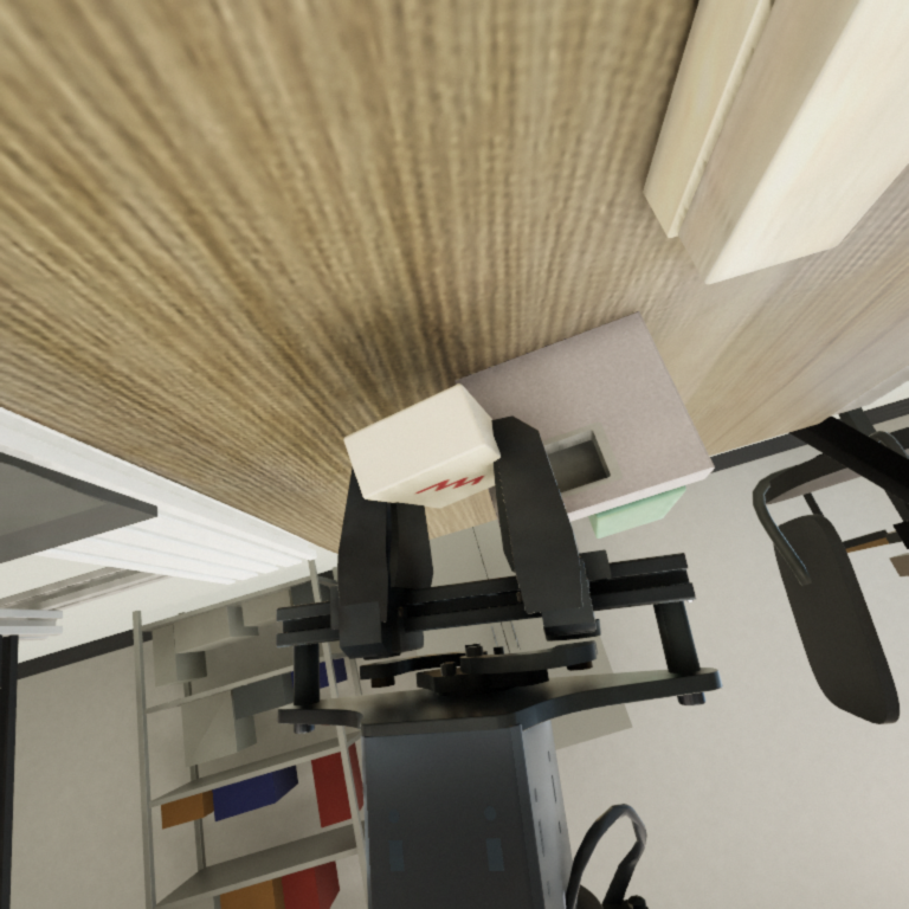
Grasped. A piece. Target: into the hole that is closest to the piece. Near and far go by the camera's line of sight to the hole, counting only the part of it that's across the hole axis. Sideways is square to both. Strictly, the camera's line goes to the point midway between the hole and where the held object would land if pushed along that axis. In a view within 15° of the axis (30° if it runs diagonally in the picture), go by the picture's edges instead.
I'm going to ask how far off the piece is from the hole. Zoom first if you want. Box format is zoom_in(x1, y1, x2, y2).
zoom_in(300, 210, 680, 590)
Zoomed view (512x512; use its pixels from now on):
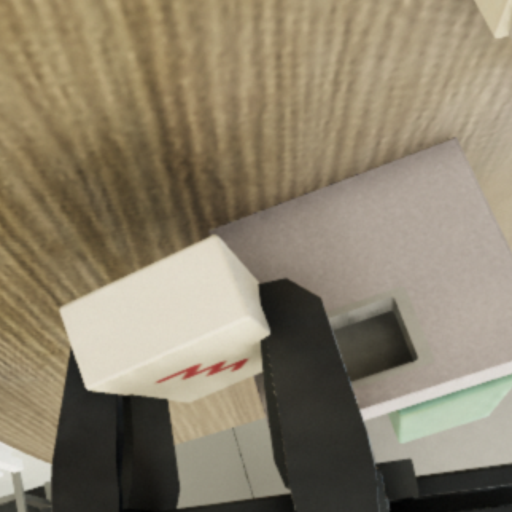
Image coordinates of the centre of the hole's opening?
(342, 348)
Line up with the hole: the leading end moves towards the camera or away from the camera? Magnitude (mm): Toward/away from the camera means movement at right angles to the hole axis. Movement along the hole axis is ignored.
towards, 11.8 mm
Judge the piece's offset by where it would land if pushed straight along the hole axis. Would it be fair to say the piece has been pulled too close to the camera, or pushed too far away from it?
pushed
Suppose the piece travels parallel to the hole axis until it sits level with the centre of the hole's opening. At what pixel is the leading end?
(233, 355)
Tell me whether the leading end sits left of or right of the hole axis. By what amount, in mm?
left, 23.7 mm
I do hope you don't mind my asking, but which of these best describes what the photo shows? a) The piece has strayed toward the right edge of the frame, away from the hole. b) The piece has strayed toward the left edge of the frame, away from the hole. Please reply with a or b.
b
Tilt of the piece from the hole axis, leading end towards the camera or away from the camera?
away
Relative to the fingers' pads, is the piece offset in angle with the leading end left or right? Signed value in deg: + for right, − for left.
-0.3
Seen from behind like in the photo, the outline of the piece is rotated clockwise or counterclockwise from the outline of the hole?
counterclockwise
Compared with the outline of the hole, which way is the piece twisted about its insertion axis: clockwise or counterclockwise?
It's twisted counterclockwise.
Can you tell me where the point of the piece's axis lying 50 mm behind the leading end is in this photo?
(170, 321)
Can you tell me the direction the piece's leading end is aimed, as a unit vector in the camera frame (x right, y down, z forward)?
[0.24, 0.14, 0.96]
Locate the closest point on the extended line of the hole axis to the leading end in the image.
(341, 345)
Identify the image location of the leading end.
(231, 352)
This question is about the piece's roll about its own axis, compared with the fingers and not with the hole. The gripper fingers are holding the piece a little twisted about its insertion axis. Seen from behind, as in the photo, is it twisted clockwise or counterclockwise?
Counterclockwise
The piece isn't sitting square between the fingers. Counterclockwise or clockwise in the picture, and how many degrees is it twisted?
Counterclockwise, 12.8°
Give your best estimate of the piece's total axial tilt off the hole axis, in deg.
8.3 degrees
